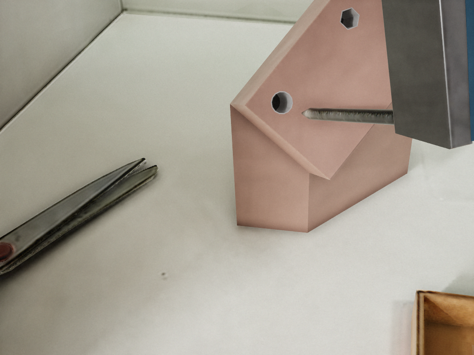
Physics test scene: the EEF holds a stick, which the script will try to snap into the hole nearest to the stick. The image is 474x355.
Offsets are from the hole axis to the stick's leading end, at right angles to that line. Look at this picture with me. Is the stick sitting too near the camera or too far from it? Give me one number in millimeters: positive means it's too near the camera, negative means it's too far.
-7.9 mm

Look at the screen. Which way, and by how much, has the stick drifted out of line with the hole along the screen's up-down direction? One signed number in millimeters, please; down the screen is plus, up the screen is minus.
+3.3 mm

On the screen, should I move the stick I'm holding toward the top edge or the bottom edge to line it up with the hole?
top

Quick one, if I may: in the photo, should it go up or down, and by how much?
Up, 3.3 mm

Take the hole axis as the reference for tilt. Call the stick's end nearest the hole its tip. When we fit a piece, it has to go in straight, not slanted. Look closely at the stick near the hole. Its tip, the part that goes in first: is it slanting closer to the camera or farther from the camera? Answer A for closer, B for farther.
A
